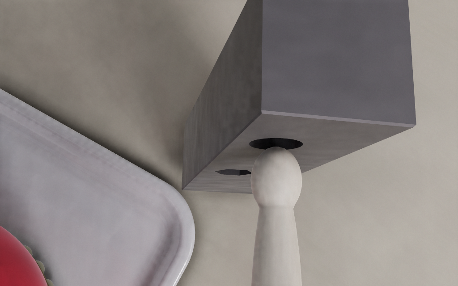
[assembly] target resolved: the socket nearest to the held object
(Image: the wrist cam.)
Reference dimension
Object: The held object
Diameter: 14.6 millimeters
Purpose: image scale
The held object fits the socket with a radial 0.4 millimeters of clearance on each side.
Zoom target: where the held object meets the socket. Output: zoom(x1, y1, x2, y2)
zoom(200, 56, 430, 286)
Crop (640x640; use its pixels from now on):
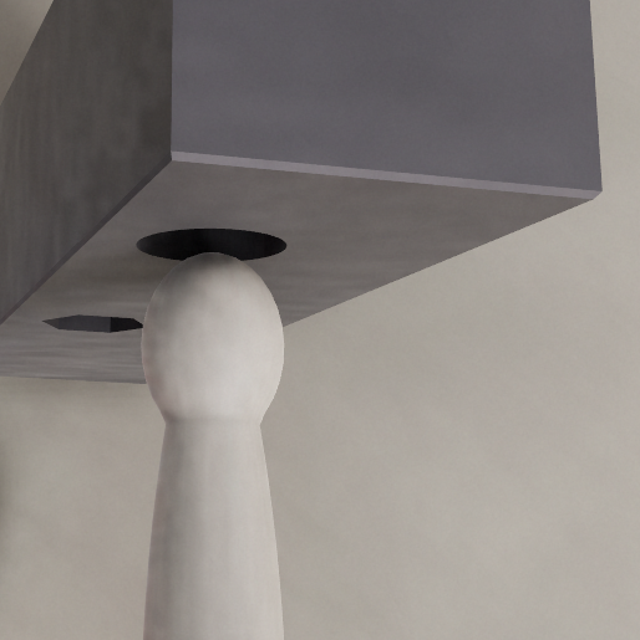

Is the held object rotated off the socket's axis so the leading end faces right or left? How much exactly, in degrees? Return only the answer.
0 deg

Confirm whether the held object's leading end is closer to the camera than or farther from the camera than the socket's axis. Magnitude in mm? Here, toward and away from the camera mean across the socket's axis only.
Farther, 3.0 mm

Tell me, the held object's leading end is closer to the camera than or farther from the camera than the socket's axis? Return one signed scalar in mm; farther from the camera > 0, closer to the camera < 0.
3.0
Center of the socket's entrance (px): [211, 246]
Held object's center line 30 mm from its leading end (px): [212, 547]
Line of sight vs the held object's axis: 77 deg
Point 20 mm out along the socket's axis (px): [210, 442]
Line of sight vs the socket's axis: 77 deg
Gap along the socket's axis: 0.1 mm
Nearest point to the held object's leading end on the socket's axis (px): [211, 247]
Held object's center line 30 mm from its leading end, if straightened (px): [210, 547]
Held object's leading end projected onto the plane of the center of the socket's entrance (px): [212, 252]
